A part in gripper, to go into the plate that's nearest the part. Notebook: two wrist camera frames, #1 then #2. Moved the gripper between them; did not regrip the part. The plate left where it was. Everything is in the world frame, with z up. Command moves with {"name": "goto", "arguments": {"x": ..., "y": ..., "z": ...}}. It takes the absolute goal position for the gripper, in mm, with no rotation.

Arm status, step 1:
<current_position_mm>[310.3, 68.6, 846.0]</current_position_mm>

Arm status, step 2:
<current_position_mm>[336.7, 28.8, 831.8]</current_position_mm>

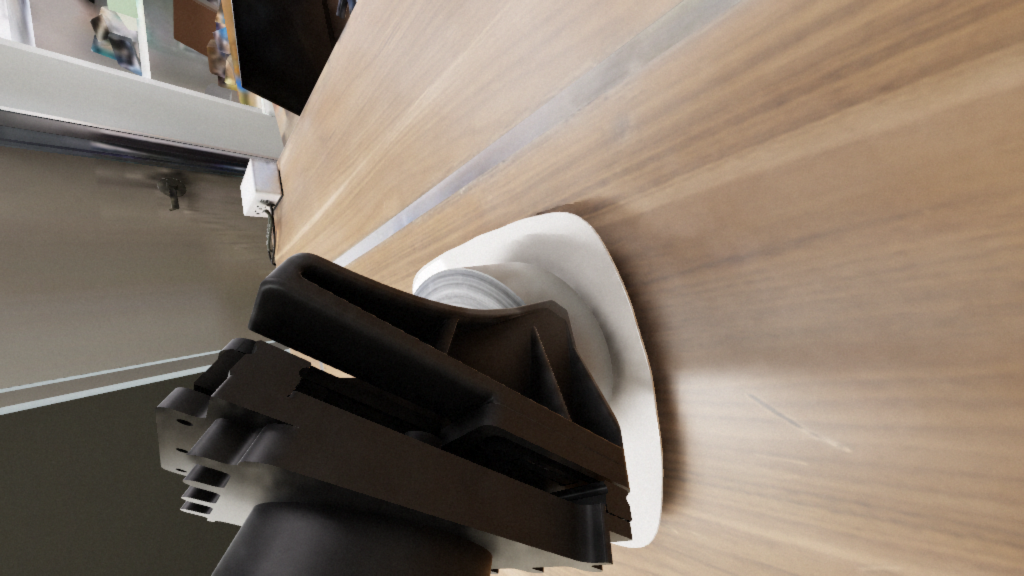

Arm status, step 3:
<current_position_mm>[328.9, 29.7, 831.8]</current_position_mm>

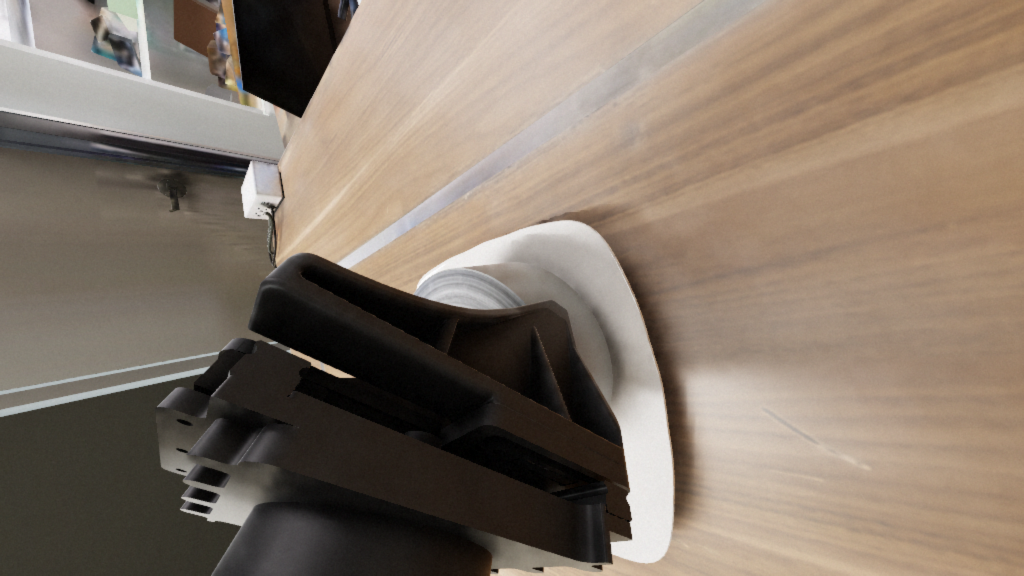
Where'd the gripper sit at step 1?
[310.3, 68.6, 846.0]
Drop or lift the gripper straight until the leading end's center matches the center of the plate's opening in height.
{"name": "goto", "arguments": {"x": 328.9, "y": 29.7, "z": 827.0}}
